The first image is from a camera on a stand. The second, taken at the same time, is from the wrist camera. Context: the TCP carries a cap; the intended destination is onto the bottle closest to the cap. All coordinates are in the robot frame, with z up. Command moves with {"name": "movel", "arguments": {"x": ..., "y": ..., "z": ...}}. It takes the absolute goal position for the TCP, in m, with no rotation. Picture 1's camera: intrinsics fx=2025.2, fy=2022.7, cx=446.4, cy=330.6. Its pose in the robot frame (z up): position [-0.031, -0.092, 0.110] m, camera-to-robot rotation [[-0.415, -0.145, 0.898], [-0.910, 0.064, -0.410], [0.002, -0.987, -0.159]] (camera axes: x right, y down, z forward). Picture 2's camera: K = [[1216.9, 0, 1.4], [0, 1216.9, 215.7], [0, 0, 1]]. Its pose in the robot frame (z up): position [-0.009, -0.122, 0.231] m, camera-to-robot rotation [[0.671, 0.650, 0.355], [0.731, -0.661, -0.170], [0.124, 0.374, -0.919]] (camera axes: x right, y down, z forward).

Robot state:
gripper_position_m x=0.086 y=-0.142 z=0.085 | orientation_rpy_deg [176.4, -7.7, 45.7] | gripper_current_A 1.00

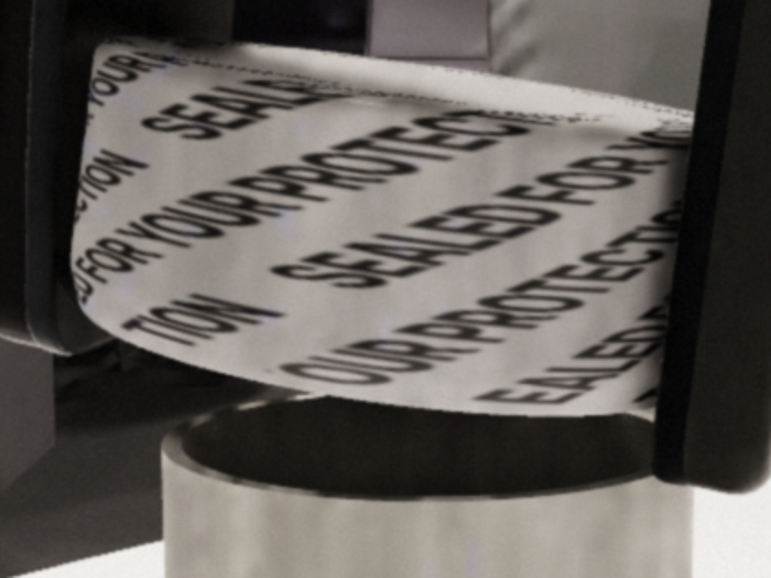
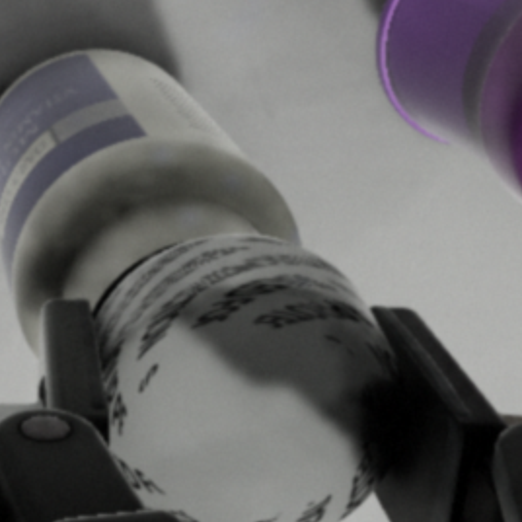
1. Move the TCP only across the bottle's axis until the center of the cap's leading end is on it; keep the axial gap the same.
{"name": "movel", "arguments": {"x": 0.085, "y": -0.145, "z": 0.085}}
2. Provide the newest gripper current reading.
1.00 A
